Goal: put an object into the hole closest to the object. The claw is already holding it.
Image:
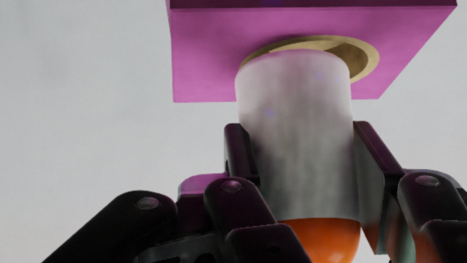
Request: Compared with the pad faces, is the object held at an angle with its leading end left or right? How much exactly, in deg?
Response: 0°

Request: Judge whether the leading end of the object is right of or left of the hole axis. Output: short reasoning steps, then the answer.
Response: Leading end at (290, 70), hole at (307, 67)
Gap along the axis ≈ 3.8 mm
Pushed straight in, it lands at (289, 59)
Its miss has a component of 17.4 px left
Scale that way ≈ 3.33 px/mm
Offset = 17.4 / 3.33 = 5.2 mm
Answer: left

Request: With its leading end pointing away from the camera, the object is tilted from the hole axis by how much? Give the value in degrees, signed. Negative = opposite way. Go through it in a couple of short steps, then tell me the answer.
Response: Leading end at (290, 70)
50 mm back along its center line: (306, 241)
If it were straight, that would be at (306, 241)
The difference has a component of 0.3 px toward the camera
At about 0.51 px/mm, that's 0.3 / 0.51 = 0.6 mm
Its rear end leans asin(0.6 / 50) = 1° that way, so its leading end points away from the camera
Answer: 1

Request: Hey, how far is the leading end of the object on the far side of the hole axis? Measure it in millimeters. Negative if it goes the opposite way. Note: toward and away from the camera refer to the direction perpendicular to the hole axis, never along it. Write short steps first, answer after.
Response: Leading end at (290, 70), hole at (307, 67)
Gap along the axis ≈ 3.8 mm
Pushed straight in, it lands at (289, 59)
Its miss has a component of 10.7 px toward the camera
Scale that way ≈ 1.36 px/mm
Offset = 10.7 / 1.36 = 7.9 mm
Answer: -7.9
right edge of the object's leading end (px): (346, 64)
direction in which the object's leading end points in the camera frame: [-0.03, -0.93, 0.36]
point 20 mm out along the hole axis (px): (314, 129)
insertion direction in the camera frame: [-0.03, -0.94, 0.35]
